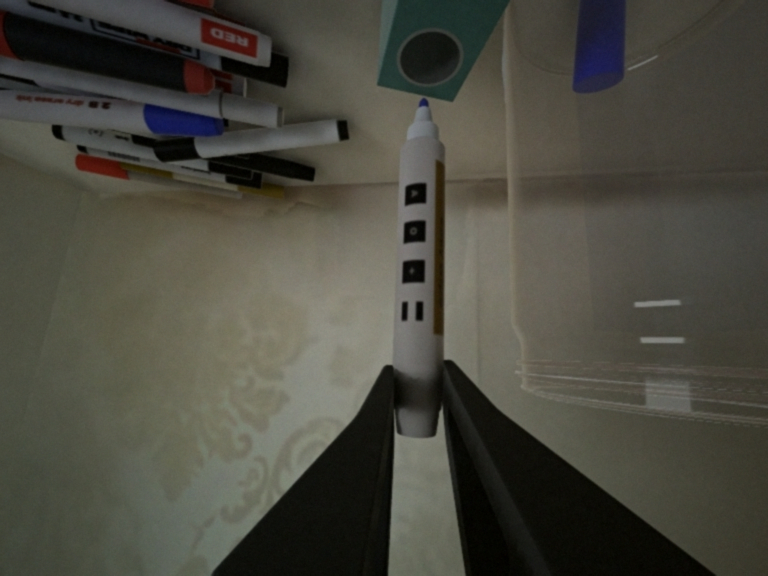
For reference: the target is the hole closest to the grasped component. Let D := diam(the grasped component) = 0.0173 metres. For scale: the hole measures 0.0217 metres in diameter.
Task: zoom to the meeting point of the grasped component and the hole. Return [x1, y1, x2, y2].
[300, 0, 620, 320]
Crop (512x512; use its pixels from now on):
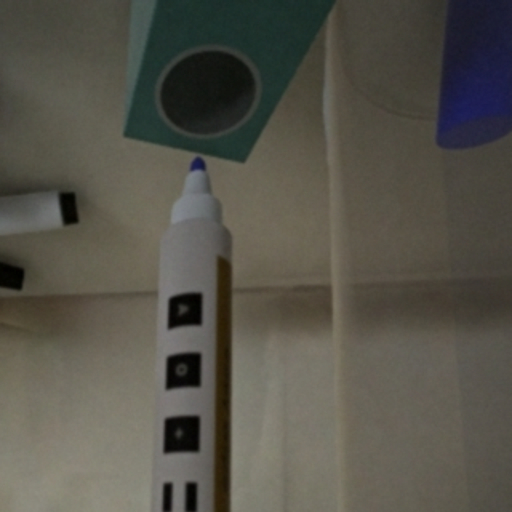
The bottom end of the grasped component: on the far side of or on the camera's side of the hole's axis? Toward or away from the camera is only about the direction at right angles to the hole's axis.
Far side
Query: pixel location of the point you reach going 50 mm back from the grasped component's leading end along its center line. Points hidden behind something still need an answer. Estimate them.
x=194, y=343
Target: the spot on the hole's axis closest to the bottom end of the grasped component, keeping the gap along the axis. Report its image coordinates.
x=206, y=116
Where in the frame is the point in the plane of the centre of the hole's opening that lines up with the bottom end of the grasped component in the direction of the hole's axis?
x=198, y=138
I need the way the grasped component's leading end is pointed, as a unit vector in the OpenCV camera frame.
[0.04, -0.98, 0.21]
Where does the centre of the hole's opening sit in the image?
x=207, y=96
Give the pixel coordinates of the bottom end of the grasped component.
x=198, y=157
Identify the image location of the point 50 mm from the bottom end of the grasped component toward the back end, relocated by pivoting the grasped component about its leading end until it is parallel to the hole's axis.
x=192, y=343
